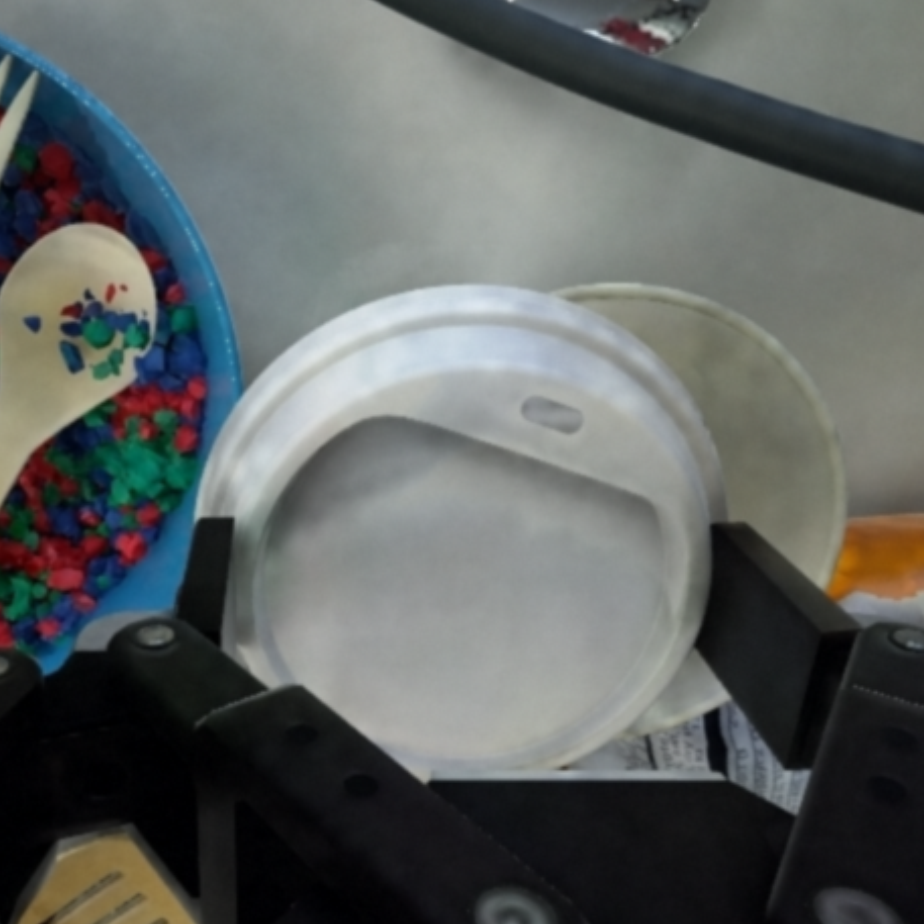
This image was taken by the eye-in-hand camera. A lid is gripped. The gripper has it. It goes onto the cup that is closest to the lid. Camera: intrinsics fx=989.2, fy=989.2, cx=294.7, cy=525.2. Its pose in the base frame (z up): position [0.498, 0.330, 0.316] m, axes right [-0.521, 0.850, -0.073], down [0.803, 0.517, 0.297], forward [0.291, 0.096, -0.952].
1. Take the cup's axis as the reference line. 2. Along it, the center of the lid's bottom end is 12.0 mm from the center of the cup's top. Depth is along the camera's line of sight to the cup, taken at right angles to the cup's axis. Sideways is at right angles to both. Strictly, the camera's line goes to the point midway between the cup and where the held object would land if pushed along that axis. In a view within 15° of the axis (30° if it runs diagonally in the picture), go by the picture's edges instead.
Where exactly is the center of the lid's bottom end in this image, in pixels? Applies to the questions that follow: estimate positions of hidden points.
(455, 550)

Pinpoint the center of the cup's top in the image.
(597, 530)

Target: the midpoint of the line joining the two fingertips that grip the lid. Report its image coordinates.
(457, 548)

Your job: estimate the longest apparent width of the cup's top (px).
501

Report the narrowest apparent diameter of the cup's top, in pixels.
451

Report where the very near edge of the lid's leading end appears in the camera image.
(334, 317)

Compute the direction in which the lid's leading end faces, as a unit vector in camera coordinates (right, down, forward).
[0.04, -0.40, 0.92]

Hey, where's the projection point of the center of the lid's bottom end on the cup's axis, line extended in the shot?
(612, 551)

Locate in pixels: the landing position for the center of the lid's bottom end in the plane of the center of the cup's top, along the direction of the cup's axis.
(450, 529)

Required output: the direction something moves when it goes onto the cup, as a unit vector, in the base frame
[0.00, 0.00, -1.00]

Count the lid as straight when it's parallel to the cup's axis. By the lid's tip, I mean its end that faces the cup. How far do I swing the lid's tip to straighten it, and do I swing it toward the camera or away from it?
6.3°, away from the camera

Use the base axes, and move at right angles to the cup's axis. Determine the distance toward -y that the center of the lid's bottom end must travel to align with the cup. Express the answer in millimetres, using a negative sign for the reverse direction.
-22.6

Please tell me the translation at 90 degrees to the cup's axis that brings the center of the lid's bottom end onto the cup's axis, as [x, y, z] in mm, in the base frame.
[-14.5, 22.6, 0.0]

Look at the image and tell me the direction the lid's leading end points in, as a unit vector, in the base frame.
[-0.07, -0.09, -0.99]

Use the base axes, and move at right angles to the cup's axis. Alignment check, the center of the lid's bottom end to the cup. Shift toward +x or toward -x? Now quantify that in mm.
14.5 mm -x

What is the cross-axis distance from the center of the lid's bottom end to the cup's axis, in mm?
26.9
